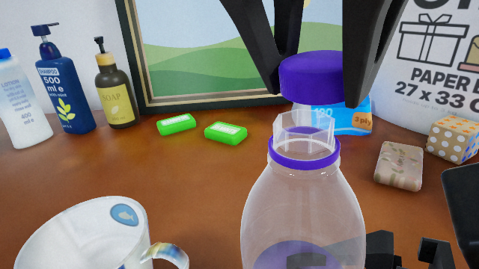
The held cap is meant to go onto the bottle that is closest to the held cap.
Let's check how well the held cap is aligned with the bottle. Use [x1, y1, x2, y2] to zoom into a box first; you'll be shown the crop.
[240, 20, 400, 180]
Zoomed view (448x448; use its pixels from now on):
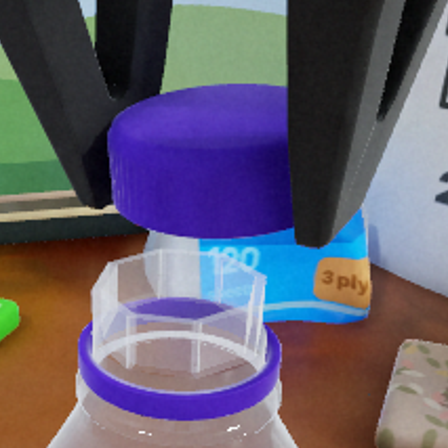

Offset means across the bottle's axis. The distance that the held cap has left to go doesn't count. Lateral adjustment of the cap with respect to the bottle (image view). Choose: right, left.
Left

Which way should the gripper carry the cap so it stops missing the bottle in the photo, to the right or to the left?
It should carry it to the left.

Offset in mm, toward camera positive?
-6.5 mm

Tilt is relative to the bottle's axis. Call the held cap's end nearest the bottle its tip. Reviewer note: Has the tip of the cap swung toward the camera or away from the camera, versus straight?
The tip has swung 4° away from the camera.

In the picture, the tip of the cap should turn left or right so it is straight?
left

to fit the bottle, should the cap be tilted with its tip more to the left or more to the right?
left

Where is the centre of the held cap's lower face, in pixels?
x=219, y=192

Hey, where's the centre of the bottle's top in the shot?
x=178, y=282

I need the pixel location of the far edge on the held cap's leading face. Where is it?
x=219, y=154

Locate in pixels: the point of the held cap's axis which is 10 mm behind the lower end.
x=220, y=123

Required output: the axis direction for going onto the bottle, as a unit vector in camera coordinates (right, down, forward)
[0.08, 0.87, 0.48]

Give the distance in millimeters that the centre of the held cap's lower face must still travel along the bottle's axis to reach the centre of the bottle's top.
11.1 mm

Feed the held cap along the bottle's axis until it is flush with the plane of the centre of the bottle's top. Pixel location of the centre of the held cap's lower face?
x=214, y=264

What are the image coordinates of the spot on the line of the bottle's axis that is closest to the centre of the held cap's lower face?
x=181, y=209
